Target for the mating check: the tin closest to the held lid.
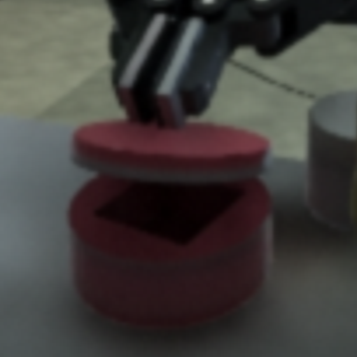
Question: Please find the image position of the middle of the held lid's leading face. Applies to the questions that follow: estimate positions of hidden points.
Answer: (172, 160)

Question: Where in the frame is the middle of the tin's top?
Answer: (171, 202)

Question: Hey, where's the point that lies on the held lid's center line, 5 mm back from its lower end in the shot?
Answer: (173, 145)

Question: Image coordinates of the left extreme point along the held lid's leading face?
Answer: (70, 155)

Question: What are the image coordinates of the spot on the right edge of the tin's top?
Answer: (271, 196)

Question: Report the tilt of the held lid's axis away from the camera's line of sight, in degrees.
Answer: 78.3

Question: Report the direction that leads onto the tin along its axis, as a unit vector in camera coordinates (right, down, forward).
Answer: [-0.03, 0.95, 0.32]

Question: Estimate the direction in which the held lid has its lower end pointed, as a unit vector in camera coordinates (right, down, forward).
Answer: [-0.08, 1.00, 0.02]

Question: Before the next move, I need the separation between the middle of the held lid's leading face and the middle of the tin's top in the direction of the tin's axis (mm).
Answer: 12.1

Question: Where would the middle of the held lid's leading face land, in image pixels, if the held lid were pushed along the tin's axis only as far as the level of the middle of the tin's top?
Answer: (173, 192)

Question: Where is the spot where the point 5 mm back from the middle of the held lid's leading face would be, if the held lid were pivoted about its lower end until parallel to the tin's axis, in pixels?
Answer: (171, 146)

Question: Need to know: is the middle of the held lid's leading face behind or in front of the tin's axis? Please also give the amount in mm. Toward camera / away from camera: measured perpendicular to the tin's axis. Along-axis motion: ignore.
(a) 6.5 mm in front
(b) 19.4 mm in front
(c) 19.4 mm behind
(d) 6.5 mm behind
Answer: d

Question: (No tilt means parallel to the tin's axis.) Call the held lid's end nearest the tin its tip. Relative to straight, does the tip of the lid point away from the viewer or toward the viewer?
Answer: toward

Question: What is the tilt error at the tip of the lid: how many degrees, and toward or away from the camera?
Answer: 16.5° toward the camera

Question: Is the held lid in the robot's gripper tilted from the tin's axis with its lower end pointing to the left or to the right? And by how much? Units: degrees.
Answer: 5.8 degrees left

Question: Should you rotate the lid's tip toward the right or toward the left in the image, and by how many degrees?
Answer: Toward the right, 5.8°
